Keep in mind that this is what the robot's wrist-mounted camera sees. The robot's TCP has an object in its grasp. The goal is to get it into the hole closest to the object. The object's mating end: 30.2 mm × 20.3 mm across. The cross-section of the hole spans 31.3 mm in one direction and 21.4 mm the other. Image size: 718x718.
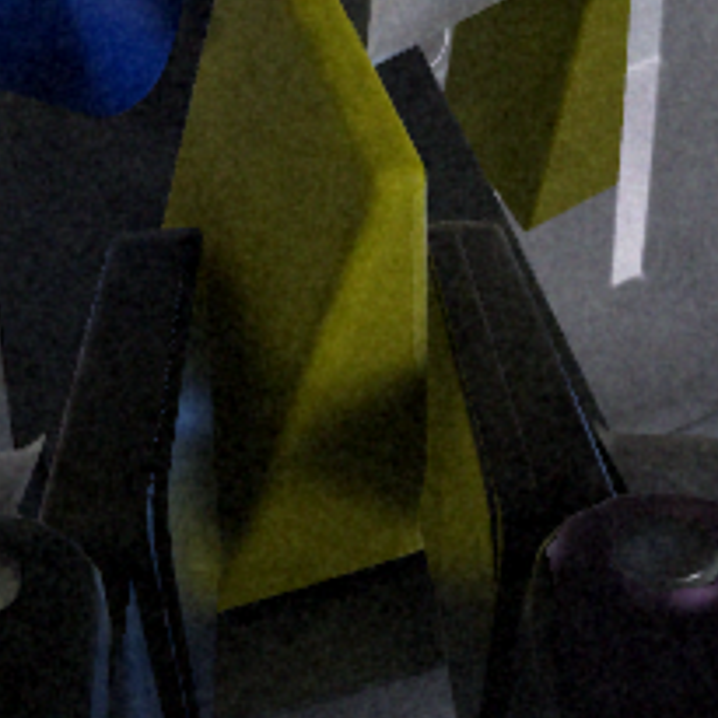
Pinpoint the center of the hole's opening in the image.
(300, 442)
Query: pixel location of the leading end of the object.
(271, 440)
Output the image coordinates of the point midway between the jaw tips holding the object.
(298, 339)
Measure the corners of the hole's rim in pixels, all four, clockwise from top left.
(155, 337), (363, 278), (468, 558), (226, 630)
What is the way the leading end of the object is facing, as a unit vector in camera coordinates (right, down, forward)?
[0.13, 0.68, 0.73]
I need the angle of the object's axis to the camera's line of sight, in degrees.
30°
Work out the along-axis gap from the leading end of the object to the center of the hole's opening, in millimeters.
1.5 mm
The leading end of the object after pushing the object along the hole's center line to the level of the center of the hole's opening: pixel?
(273, 447)
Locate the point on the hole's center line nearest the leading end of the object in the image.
(298, 434)
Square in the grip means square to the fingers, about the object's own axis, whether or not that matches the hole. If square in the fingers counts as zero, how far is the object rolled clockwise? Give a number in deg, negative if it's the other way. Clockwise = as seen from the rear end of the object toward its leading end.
-13
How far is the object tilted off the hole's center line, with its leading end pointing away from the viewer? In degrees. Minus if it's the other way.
-2
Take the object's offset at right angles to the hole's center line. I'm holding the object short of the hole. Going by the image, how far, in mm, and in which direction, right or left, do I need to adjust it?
2.5 mm, right
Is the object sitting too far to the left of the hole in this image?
Yes
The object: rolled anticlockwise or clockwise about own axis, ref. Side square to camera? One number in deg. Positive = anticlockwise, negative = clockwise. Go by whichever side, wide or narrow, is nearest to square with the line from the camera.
2
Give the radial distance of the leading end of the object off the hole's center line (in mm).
2.5 mm
